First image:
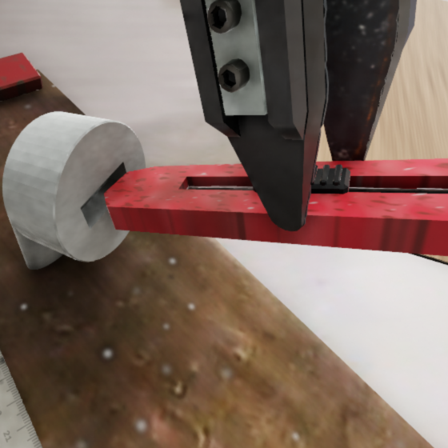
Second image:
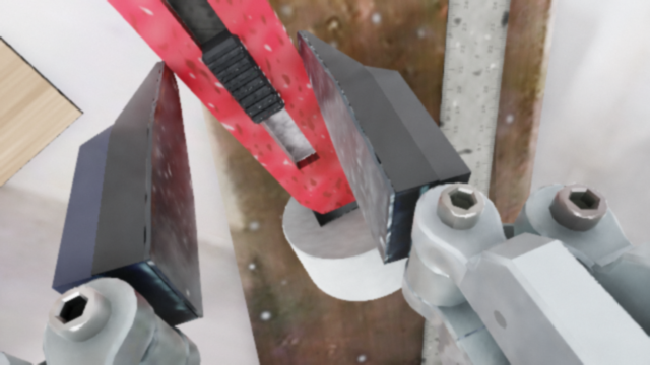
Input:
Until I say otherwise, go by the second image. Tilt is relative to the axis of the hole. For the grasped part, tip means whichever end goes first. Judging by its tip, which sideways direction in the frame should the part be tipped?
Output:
Left
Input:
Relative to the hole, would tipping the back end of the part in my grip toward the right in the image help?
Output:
Yes
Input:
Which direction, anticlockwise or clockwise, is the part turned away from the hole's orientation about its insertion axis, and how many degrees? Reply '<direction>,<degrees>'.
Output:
clockwise,8
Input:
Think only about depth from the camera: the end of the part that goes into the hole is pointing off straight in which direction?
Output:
Away from the camera
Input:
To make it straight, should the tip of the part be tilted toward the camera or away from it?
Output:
The tip should be tilted 9° toward the camera.
